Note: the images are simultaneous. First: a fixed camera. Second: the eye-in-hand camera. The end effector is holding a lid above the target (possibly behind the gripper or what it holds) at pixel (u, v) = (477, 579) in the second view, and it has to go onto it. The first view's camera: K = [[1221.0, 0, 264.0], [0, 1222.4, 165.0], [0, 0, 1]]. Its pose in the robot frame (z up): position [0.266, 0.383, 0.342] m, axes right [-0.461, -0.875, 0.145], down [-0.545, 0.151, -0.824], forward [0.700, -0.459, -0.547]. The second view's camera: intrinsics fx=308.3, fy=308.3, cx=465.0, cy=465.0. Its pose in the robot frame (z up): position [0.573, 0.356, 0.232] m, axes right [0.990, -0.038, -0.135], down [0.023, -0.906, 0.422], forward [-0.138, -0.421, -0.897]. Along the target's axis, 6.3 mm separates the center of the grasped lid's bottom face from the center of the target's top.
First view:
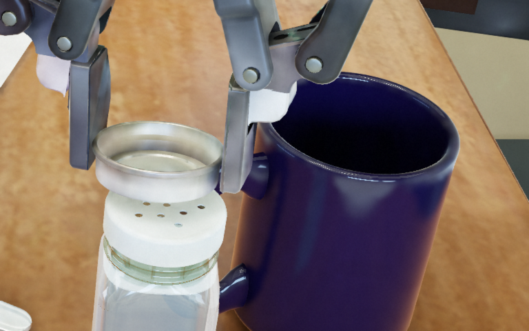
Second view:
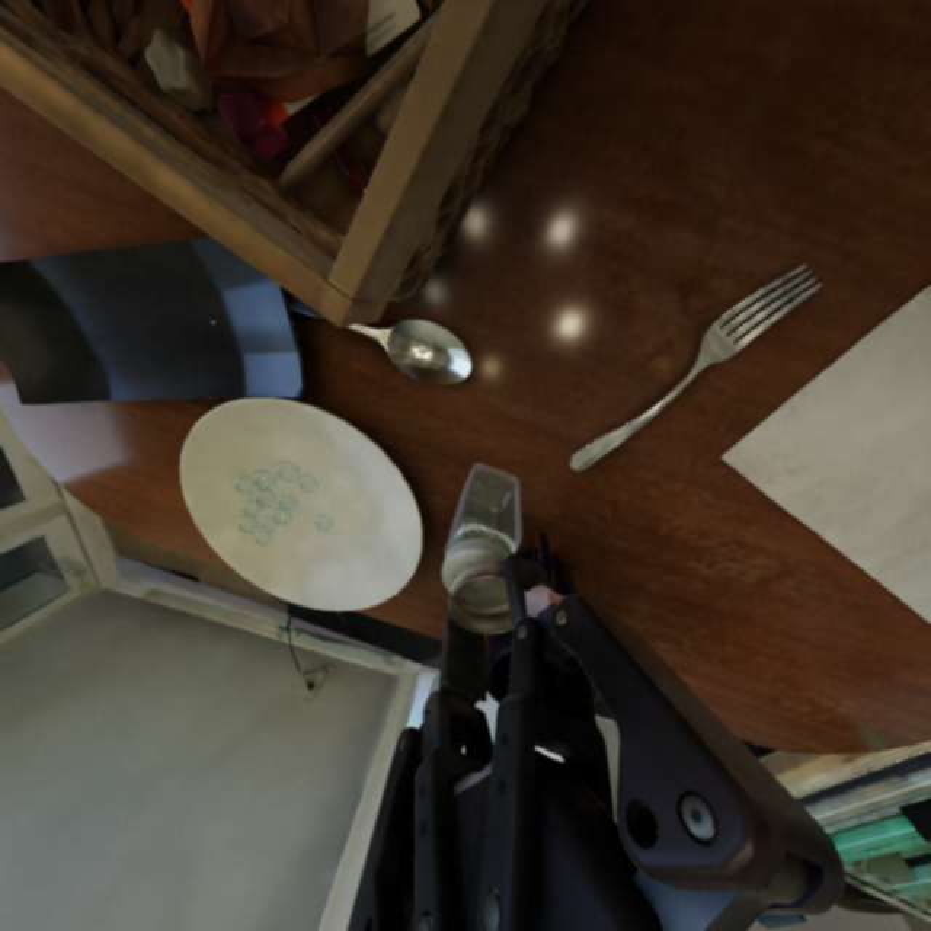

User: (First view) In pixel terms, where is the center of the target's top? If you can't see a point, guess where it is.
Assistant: (166, 204)

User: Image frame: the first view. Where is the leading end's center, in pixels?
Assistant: (156, 176)

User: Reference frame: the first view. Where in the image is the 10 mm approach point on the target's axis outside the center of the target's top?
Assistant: (169, 179)

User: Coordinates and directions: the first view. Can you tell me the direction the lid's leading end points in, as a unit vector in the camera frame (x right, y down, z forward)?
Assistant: [-0.11, 0.91, 0.39]

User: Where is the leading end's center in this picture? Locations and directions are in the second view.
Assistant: (489, 588)

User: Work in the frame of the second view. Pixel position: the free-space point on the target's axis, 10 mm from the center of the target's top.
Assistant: (475, 594)

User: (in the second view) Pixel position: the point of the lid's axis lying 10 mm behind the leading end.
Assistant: (492, 604)

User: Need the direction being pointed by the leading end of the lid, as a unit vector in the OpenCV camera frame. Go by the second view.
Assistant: [-0.04, -0.47, 0.88]

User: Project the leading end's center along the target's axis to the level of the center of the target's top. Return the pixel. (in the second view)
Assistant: (490, 579)

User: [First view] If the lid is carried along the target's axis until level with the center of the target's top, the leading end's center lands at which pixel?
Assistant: (155, 192)

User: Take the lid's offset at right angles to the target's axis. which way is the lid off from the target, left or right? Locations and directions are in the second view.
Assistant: right

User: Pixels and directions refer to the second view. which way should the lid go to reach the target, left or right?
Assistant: left

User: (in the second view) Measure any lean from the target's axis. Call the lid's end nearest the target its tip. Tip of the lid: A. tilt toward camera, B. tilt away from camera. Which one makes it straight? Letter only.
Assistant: B

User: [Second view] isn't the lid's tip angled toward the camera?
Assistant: yes

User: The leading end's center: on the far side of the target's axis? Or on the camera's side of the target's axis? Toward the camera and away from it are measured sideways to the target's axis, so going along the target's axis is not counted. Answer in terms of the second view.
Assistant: camera's side

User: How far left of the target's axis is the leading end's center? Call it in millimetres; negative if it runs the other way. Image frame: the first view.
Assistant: 4.3

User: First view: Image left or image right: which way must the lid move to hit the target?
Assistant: Image right
